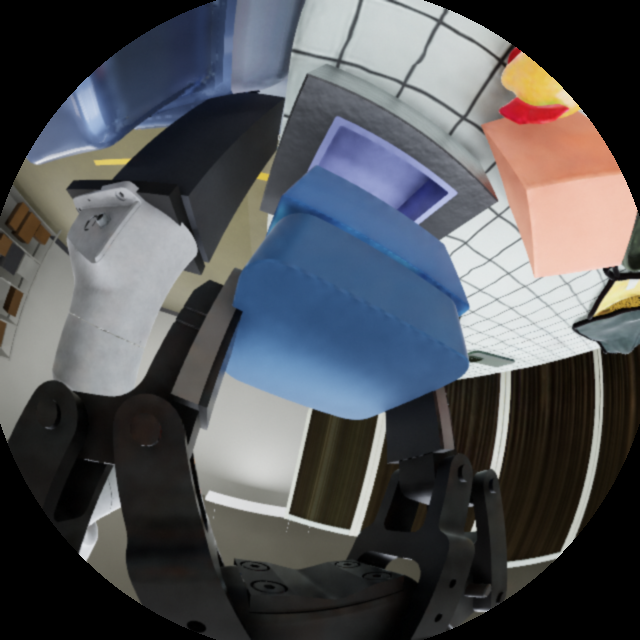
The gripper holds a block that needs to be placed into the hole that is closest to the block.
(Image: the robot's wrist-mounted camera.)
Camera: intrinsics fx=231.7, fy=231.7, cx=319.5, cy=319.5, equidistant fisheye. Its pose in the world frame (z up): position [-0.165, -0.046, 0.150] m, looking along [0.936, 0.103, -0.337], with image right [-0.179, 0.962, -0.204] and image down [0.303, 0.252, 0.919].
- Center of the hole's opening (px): [367, 197]
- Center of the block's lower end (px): [348, 257]
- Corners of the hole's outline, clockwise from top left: [340, 124], [449, 193], [382, 247], [296, 208]
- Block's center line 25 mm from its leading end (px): [341, 295]
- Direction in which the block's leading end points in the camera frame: [0.18, -0.74, 0.65]
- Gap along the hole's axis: 45.3 mm
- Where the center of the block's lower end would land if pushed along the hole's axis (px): [359, 195]
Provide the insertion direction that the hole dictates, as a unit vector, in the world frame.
[0.00, 0.00, -1.00]
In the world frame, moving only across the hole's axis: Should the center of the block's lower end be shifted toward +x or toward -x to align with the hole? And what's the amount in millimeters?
0.8 mm -x
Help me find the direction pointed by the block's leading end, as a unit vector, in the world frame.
[0.35, 0.06, -0.94]
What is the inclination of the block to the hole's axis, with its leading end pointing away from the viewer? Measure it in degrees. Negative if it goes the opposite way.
20.6
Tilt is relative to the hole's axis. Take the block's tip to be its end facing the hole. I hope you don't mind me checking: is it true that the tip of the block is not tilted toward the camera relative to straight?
Yes
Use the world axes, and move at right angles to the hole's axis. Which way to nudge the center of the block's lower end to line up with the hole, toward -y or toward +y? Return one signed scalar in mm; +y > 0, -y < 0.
4.6
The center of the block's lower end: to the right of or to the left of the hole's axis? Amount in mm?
4.7 mm left
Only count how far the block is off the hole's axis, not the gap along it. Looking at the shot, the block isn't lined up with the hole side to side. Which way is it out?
Left
